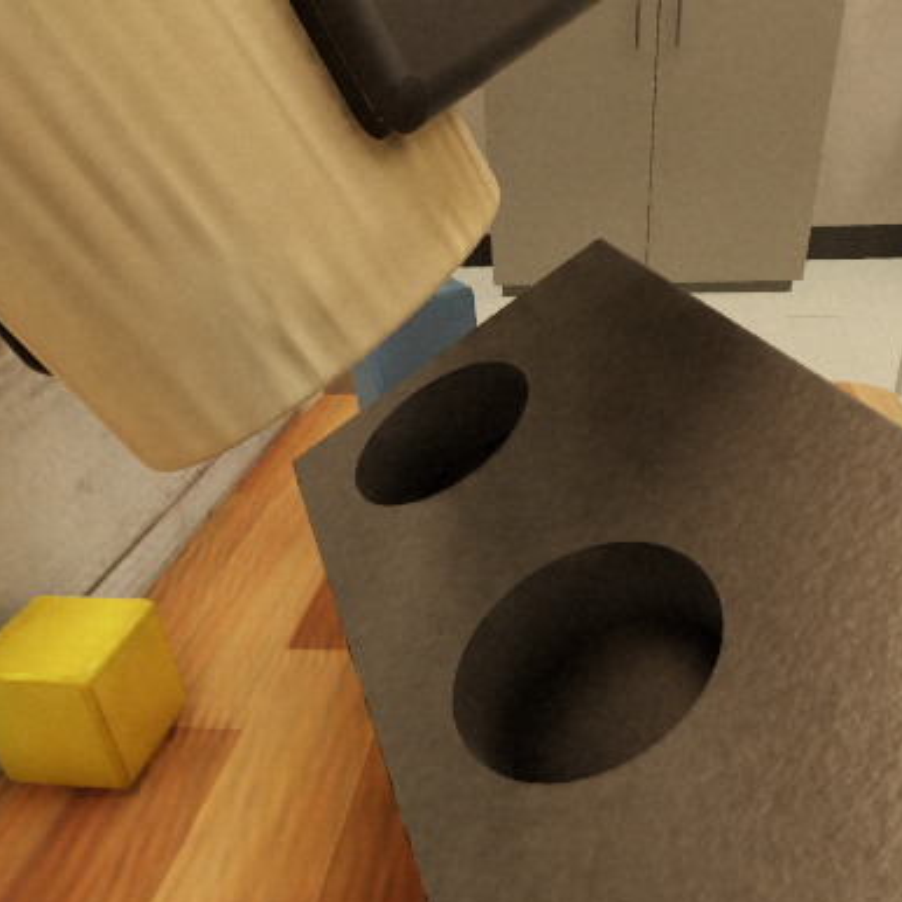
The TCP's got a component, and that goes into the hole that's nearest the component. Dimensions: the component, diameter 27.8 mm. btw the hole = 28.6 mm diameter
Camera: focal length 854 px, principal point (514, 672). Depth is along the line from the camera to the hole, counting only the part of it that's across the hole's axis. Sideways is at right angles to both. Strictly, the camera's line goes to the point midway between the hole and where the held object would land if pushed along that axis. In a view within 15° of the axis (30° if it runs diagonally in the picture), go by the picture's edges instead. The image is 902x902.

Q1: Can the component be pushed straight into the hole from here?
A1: Not yet. Tilt the component's rear end 8° toward the camera, pivoting on its leading end. Move the component 1.4 mm right and 2.5 mm away from the camera. Then push it straight in.
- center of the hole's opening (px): (578, 653)
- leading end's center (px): (318, 326)
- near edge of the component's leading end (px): (348, 374)
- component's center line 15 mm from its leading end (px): (134, 83)
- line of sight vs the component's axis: 79°
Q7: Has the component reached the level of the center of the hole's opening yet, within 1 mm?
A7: no
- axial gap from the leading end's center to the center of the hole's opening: 39.8 mm
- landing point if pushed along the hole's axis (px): (577, 676)
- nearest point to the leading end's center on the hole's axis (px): (327, 302)
